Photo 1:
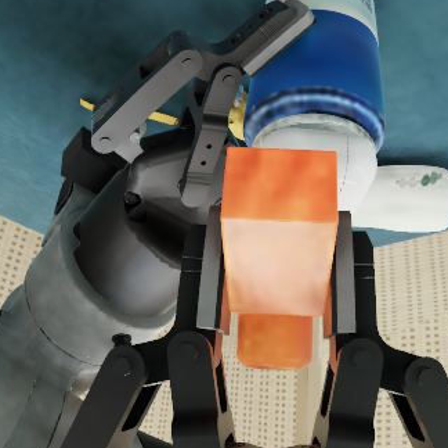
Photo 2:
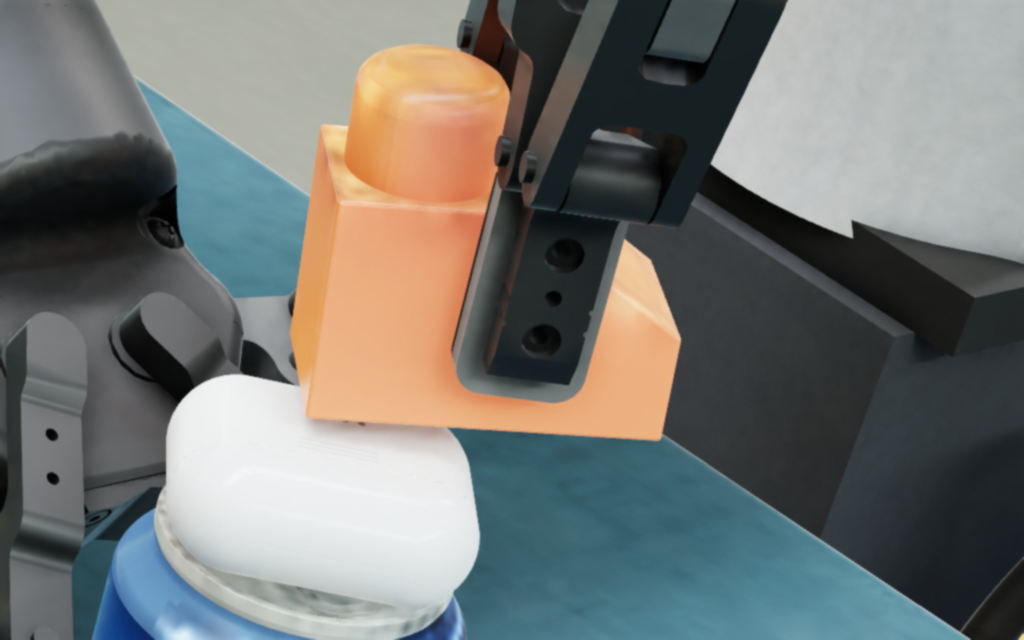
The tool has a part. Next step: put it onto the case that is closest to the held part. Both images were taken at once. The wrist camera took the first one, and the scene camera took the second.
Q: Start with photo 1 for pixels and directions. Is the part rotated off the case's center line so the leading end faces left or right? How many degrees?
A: 1° left
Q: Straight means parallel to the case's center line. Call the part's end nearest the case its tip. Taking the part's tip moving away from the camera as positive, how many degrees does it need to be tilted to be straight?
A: 7°
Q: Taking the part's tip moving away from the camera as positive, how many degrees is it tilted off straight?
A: -7°
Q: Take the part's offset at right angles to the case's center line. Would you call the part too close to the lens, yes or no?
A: Yes
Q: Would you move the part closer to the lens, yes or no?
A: No
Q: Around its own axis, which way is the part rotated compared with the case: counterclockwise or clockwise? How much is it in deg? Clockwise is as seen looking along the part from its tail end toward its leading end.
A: 4° counterclockwise
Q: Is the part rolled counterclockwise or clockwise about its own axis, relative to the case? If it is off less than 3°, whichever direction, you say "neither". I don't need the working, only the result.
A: counterclockwise
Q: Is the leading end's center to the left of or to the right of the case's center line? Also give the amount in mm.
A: 11 mm left
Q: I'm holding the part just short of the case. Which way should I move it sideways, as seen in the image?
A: Right.
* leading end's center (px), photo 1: [281, 189]
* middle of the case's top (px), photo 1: [312, 203]
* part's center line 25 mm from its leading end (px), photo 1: [278, 263]
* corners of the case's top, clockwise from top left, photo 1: [272, 173], [367, 181], [343, 226], [267, 221]
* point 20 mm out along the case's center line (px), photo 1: [311, 251]
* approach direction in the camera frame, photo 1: [0.03, -0.87, 0.50]
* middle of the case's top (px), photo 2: [337, 435]
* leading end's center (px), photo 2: [473, 387]
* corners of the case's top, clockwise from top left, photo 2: [217, 363], [448, 412], [462, 510], [220, 460]
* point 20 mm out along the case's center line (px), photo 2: [368, 332]
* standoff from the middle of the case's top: 7 mm
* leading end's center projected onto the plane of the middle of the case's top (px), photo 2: [461, 423]
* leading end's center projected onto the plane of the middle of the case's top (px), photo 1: [282, 171]
